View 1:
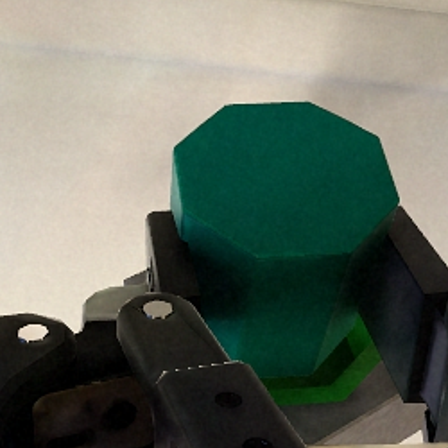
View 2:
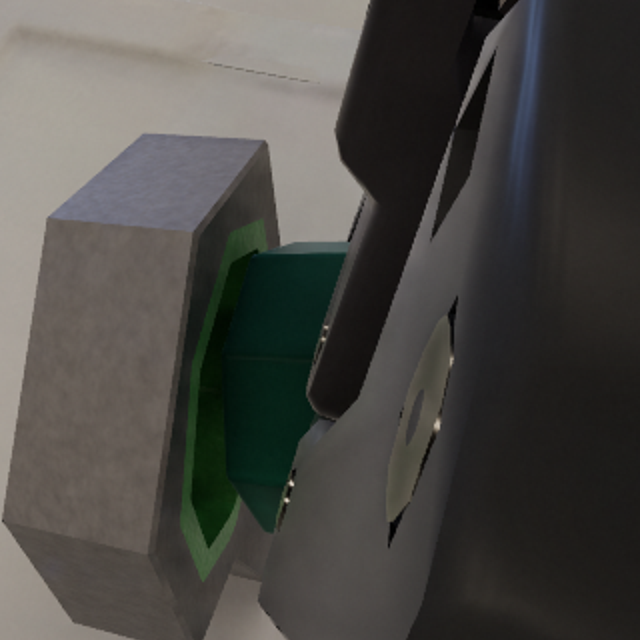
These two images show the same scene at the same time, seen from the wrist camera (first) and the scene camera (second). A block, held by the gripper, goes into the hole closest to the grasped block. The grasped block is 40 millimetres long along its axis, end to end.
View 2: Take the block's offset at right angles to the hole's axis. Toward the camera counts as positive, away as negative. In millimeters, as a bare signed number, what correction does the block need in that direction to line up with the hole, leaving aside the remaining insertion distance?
2.2
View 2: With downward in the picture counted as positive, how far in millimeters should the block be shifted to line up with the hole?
+2.5 mm
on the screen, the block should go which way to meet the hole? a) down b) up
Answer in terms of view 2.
a
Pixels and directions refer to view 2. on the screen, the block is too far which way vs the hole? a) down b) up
b
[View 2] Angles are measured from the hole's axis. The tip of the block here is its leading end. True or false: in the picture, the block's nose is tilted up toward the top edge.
False
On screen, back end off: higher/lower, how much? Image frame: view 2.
Higher, 5°
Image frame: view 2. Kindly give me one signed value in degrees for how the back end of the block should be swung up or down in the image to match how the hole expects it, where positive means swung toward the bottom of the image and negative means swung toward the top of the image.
+5°
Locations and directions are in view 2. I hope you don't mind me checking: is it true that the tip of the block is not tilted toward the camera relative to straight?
Yes
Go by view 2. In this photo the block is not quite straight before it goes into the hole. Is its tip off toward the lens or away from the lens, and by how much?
Away from the lens, 11°
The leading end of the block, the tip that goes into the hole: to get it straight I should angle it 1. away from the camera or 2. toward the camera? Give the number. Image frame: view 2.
2
